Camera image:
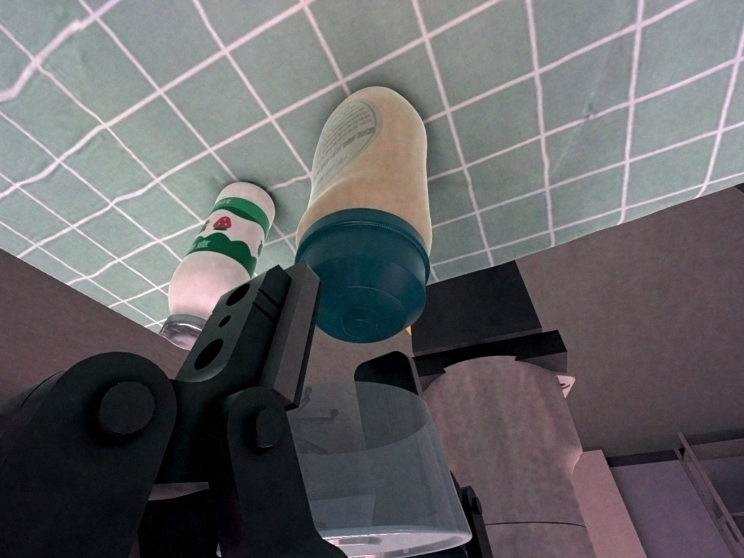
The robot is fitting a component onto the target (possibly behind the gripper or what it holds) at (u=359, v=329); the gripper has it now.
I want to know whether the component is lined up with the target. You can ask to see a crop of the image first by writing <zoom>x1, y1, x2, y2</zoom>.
<zoom>230, 218, 570, 558</zoom>
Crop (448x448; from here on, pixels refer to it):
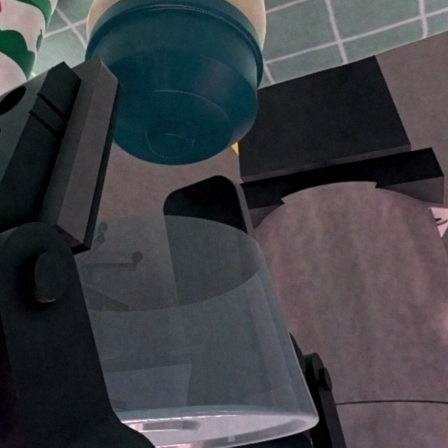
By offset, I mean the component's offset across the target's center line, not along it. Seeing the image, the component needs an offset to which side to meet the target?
The right
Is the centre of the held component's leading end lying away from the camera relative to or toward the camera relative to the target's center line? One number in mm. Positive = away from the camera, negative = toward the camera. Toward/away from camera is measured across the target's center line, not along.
2.7
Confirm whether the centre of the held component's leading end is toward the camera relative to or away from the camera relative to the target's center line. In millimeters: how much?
away, 2.7 mm
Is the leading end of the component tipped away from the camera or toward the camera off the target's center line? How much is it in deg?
away, 1 degree
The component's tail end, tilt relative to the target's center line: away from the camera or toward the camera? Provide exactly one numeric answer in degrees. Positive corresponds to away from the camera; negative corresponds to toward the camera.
-1
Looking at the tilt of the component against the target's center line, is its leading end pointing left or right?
left
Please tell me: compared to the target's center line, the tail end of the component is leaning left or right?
right
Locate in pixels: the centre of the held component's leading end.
(143, 272)
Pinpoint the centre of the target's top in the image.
(170, 147)
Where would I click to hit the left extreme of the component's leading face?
(16, 279)
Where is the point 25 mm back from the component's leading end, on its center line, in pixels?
(145, 433)
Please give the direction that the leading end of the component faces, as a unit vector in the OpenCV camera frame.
[-0.08, -0.72, 0.69]
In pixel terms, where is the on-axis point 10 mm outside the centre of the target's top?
(169, 184)
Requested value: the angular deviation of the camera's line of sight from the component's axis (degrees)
70 degrees
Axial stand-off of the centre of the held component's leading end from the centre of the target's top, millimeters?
27.9 mm
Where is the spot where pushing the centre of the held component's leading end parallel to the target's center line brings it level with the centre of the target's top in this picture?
(152, 152)
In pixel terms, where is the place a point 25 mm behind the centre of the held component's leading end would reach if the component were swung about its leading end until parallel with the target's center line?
(130, 434)
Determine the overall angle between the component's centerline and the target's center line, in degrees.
6 degrees
